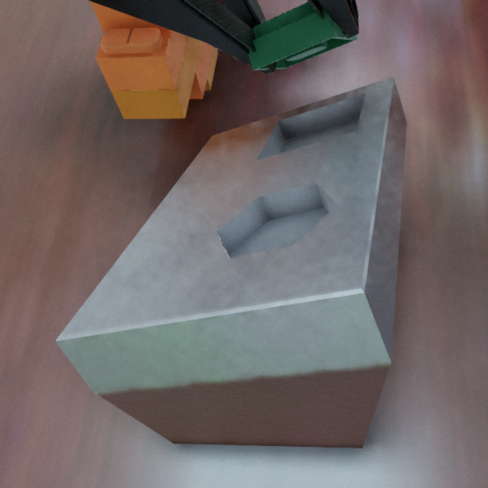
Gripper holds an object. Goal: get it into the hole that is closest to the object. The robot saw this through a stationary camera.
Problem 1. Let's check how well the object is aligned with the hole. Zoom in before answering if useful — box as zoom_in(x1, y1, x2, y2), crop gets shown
zoom_in(150, 0, 420, 270)
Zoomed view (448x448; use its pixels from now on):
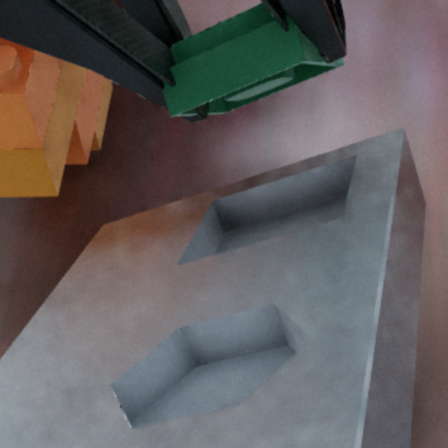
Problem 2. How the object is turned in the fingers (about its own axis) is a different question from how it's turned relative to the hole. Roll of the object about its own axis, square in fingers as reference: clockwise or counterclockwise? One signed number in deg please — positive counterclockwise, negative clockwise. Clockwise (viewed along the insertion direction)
-0.3
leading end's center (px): (260,90)
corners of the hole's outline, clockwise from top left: (212,200), (357,154), (341,217), (176,265)
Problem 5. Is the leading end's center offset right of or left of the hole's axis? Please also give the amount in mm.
6.7 mm right
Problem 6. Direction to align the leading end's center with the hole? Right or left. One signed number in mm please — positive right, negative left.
-6.7
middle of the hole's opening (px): (269,208)
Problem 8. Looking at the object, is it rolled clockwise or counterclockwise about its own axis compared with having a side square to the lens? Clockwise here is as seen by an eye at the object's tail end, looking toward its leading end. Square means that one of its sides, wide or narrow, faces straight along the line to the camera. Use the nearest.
clockwise
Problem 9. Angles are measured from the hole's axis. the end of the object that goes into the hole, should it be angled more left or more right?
right
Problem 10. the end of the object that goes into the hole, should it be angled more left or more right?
right
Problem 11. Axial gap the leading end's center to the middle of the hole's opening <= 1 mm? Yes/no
no
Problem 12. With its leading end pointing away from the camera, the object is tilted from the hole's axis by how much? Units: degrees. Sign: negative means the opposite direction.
-17.9
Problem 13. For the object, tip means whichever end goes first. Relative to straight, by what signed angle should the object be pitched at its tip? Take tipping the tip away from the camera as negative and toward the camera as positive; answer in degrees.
-17.9°
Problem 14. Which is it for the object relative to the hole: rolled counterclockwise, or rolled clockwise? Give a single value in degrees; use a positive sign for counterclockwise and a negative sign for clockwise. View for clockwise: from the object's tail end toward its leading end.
-3.7
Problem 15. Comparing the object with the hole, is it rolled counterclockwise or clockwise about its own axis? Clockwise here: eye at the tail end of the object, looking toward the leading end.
clockwise
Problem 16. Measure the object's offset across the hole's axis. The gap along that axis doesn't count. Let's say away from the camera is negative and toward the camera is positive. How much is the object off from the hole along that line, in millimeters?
-15.8 mm
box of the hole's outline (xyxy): [176, 154, 357, 265]
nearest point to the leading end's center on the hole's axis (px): (235,117)
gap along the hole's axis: 20.9 mm
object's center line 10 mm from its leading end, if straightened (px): (244,45)
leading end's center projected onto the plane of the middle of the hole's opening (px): (290,177)
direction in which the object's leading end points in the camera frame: [0.32, 0.93, 0.17]
